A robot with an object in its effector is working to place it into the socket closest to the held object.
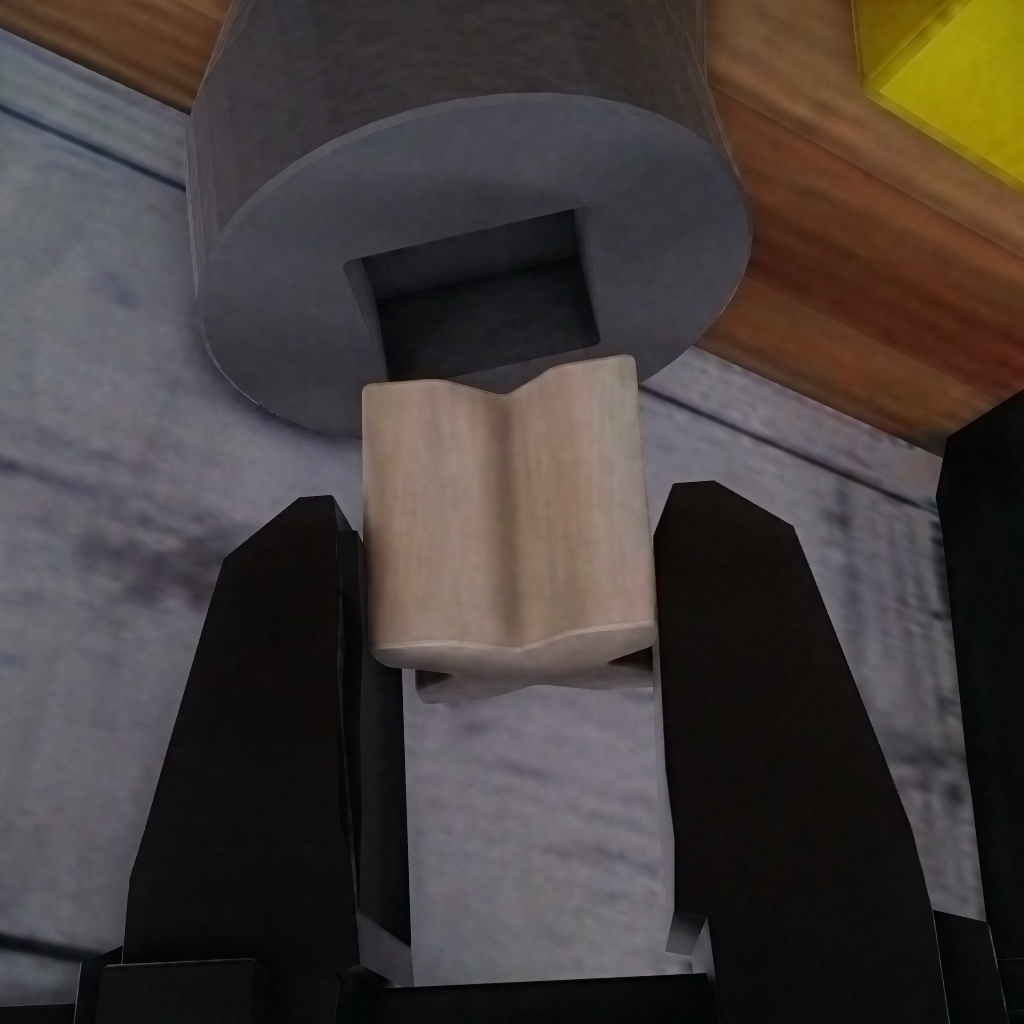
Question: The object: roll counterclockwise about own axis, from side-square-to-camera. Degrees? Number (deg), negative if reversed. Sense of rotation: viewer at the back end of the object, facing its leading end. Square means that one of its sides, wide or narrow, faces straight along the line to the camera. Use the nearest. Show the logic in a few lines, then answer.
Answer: Across its leading end, its midline runs from (391, 436) to (640, 410)
Square to the camera, that would run from (388, 430) to (640, 417)
So it's rolled about 7° counterclockwise
Answer: 7
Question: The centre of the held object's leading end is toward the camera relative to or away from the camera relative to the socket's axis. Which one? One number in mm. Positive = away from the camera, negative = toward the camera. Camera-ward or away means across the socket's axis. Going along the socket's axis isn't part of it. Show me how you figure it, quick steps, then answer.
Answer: Leading end at (514, 423), socket at (482, 306)
Gap along the axis ≈ 26.6 mm
Pushed straight in, it lands at (468, 210)
Its miss has a component of 96.0 px toward the camera
Scale that way ≈ 5.42 px/mm
Offset = 96.0 / 5.42 = 17.7 mm
Answer: -17.7
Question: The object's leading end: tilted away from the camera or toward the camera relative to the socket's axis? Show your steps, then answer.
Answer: If it were straight, the object would be seen about 61° from end-on
It's seen about 66° from end-on
Its back end leans 66 - 61 = 5° away from the camera, so its leading end points toward the camera
Answer: toward
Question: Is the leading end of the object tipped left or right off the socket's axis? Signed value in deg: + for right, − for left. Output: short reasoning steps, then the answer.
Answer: Leading end at (514, 423)
20 mm back along its center line: (524, 622)
If it were straight, that would be at (555, 613)
The difference has a component of 31.7 px left
At about 10.99 px/mm, that's 31.7 / 10.99 = 2.9 mm
Its back end leans asin(2.9 / 20) = 8° that way, so its leading end points right
Answer: 8
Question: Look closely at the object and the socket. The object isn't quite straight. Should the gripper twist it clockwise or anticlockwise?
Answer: clockwise
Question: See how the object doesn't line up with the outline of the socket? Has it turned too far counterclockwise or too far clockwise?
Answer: counterclockwise
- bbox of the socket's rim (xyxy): [339, 204, 601, 390]
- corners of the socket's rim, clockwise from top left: (339, 260), (591, 204), (601, 345), (391, 390)
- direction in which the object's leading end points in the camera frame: [-0.05, -0.94, 0.34]
